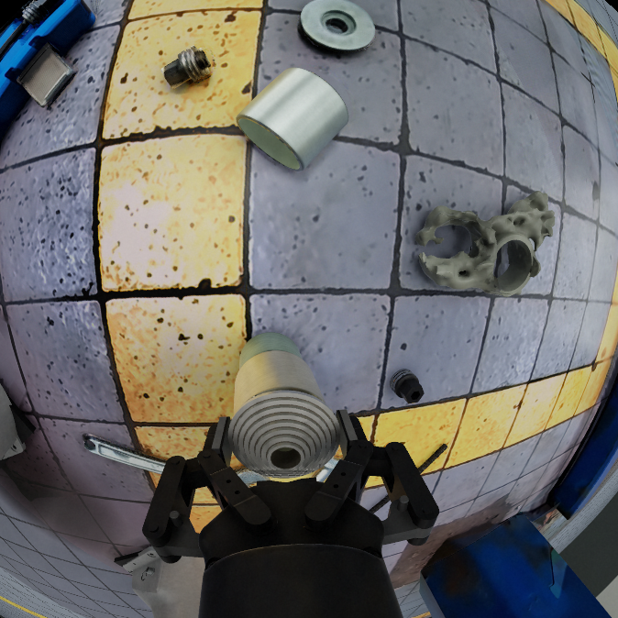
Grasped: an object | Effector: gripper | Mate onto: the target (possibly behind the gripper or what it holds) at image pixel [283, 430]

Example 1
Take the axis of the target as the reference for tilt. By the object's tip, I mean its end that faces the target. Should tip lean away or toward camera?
toward

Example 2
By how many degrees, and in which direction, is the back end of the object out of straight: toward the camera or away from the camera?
2.0°, toward the camera

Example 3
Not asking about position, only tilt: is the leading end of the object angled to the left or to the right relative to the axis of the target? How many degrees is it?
right, 5.3°

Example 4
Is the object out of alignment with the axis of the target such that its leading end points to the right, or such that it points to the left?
right
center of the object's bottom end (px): (284, 437)
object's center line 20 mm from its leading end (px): (285, 457)
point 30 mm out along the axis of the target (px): (289, 460)
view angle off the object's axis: 39.4°
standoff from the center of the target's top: 7.5 mm
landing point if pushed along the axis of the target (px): (283, 430)
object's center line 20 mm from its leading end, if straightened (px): (288, 457)
